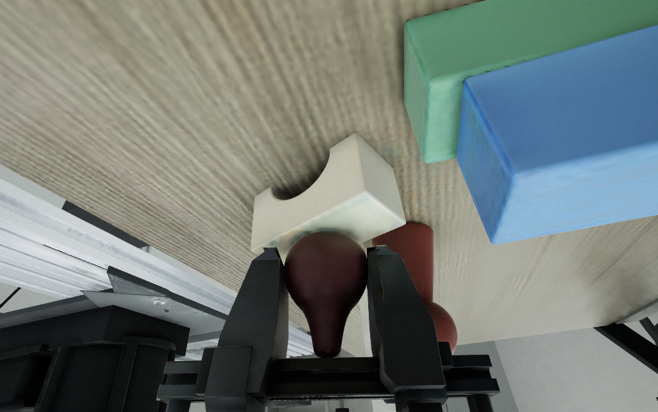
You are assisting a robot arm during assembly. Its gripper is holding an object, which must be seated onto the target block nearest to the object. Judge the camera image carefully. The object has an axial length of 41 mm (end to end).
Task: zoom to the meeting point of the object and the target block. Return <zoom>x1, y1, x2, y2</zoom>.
<zoom>220, 110, 490, 380</zoom>
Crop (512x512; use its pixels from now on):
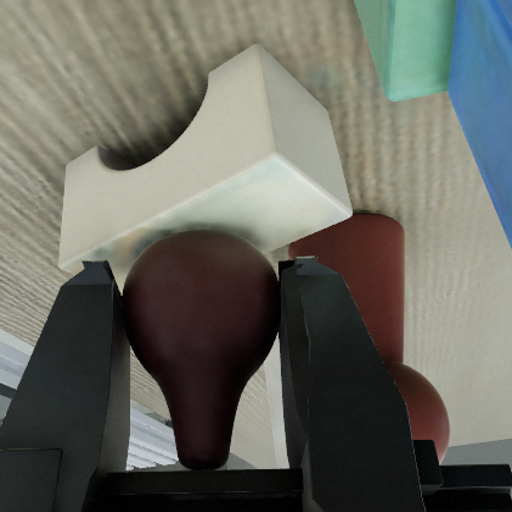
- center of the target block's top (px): [200, 244]
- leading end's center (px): [201, 267]
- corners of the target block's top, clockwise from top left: [55, 270], [277, 155], [356, 217], [147, 305]
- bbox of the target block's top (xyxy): [55, 155, 356, 305]
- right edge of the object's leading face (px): [269, 265]
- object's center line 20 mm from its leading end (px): [202, 355]
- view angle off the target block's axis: 61°
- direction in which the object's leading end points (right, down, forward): [-0.01, -0.75, 0.66]
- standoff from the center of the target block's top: 3.9 mm
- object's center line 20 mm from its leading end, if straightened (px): [208, 359]
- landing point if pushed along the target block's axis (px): [200, 251]

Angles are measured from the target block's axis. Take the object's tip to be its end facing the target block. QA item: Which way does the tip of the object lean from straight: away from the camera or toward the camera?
The tip leans 7° away from the camera.

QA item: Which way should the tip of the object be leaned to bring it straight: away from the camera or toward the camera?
The tip should be leaned 7° toward the camera.

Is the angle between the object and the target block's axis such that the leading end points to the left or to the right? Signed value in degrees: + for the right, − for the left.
3

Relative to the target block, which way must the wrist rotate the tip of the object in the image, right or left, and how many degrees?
Left, 3 degrees

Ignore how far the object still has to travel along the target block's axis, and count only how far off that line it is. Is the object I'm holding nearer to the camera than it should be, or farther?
It's farther than it should be.

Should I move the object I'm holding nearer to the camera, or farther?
I should move it nearer.
